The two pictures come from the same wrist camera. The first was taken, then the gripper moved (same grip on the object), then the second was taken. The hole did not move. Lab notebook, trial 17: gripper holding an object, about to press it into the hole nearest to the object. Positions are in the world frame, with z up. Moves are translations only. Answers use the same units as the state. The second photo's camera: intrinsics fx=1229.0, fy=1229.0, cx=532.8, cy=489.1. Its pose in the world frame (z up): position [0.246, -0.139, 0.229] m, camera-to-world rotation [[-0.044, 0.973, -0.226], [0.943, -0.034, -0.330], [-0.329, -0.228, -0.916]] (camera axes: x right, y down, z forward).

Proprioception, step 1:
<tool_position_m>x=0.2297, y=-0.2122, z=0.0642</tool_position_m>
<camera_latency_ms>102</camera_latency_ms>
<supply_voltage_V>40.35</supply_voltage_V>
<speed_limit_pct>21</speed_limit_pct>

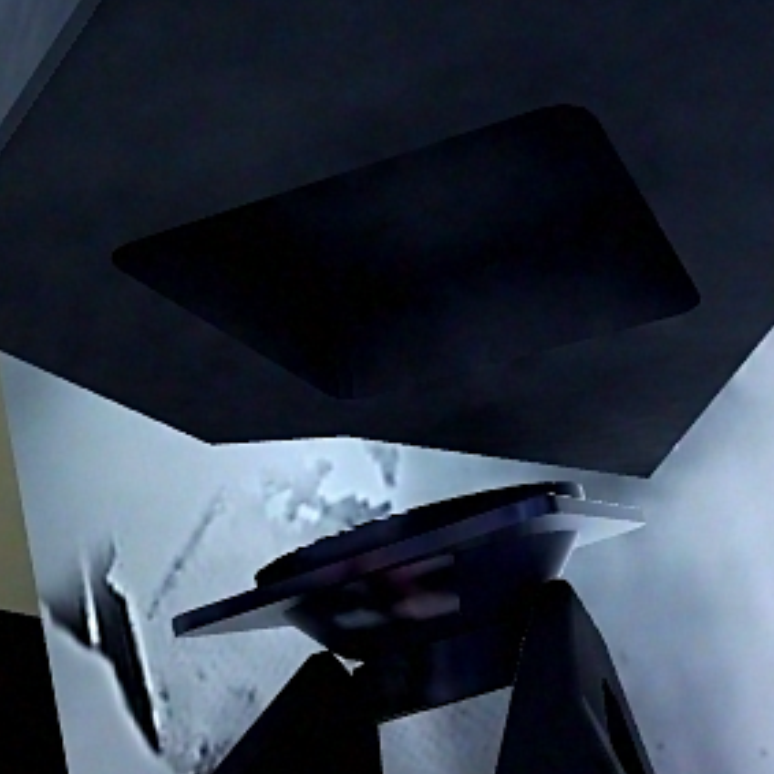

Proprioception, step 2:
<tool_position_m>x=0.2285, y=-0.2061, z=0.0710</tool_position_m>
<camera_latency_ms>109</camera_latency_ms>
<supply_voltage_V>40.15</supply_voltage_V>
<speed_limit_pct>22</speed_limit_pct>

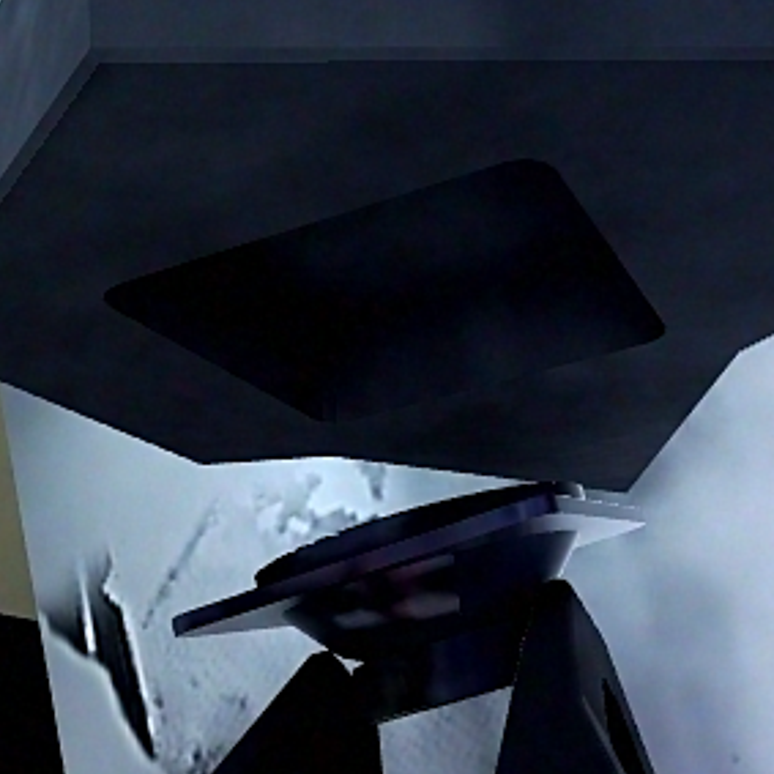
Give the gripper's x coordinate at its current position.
0.2285 m
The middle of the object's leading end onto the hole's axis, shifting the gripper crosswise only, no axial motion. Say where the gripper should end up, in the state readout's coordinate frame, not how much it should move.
x=0.2263, y=-0.1941, z=0.0949
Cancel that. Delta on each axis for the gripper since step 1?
x=-0.0012, y=0.0061, z=0.0068
